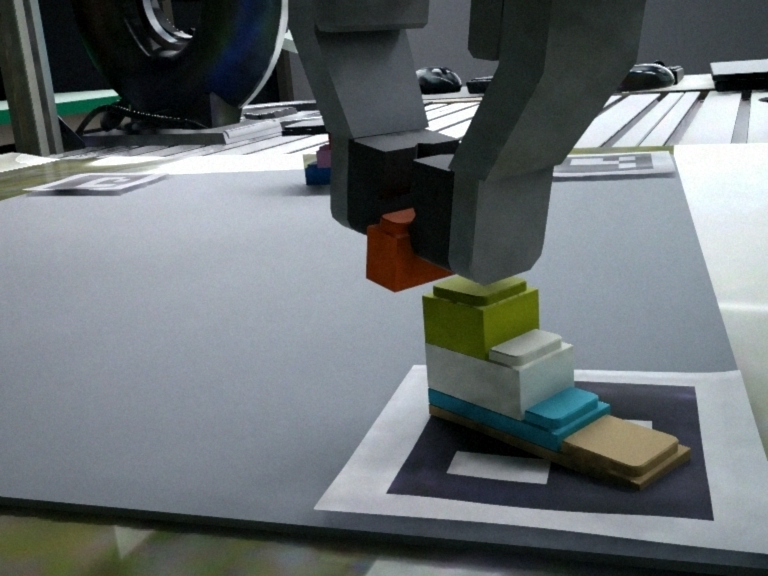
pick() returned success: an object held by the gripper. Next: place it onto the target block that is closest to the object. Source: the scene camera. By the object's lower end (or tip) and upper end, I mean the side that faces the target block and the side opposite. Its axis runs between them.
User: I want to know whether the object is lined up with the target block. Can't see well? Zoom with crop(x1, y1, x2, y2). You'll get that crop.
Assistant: crop(240, 170, 530, 460)
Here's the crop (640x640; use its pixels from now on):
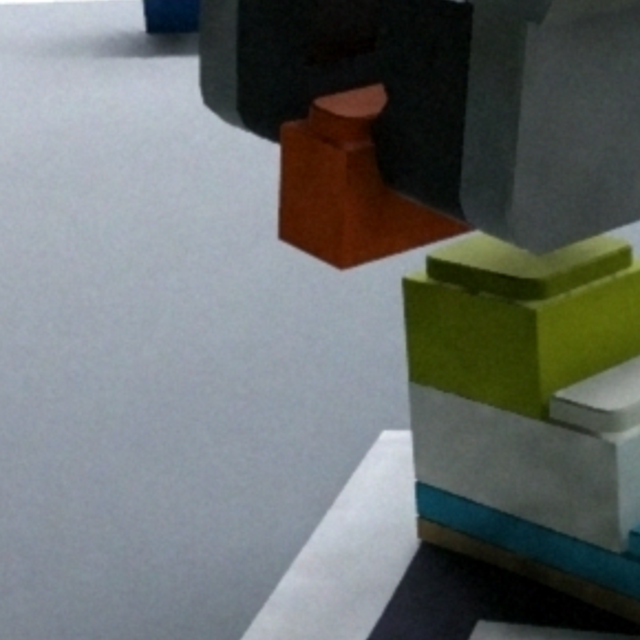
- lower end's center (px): [456, 212]
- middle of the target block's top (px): [528, 248]
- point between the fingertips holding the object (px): [420, 184]
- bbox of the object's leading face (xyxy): [276, 161, 621, 272]
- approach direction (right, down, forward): [0.08, 0.96, 0.28]
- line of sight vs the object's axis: 69°
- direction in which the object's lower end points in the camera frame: [-0.04, 0.92, 0.39]
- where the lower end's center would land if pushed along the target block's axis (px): [460, 275]
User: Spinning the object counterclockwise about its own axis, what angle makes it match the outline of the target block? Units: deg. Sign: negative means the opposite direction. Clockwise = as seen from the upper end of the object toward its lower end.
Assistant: 1
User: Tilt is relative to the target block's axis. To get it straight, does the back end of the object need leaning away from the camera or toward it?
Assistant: Away from the camera
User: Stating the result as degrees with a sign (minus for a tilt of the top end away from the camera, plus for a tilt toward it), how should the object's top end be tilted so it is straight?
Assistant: -6°
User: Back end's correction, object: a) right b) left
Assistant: b
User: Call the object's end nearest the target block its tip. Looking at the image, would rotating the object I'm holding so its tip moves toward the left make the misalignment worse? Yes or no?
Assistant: Yes
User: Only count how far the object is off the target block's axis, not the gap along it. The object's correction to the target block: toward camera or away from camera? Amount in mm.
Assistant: Away from camera, 7 mm.
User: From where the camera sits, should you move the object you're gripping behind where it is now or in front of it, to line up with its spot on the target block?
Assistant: Behind
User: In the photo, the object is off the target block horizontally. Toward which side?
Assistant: The left side
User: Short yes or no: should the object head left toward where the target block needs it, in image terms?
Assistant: No
